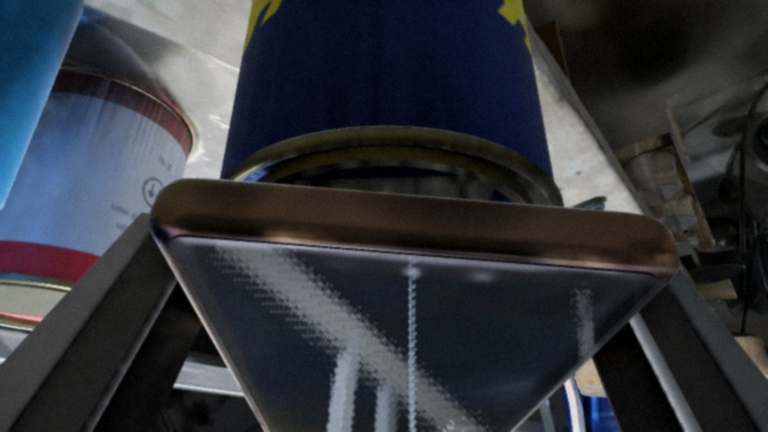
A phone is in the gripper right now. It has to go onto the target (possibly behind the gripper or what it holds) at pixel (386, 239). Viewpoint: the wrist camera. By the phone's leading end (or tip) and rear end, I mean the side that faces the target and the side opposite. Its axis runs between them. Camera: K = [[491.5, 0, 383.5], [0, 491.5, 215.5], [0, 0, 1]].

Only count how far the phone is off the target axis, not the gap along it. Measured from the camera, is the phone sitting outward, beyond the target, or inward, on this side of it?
Inward
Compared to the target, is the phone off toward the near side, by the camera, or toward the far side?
Toward the near side, 2 mm.
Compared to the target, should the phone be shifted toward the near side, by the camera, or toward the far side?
Toward the far side, 2 mm.
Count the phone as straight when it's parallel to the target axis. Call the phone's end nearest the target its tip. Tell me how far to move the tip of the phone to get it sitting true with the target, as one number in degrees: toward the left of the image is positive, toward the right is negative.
3°
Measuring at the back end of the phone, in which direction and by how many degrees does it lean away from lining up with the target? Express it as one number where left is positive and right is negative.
+3°
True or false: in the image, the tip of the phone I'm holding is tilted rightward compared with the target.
True
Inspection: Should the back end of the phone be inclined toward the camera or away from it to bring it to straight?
The back end should be inclined 10° away from the camera.
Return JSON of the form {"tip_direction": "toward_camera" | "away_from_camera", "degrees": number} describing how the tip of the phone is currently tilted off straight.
{"tip_direction": "away_from_camera", "degrees": 10}
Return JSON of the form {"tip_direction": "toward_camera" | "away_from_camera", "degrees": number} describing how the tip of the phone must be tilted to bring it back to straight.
{"tip_direction": "toward_camera", "degrees": 10}
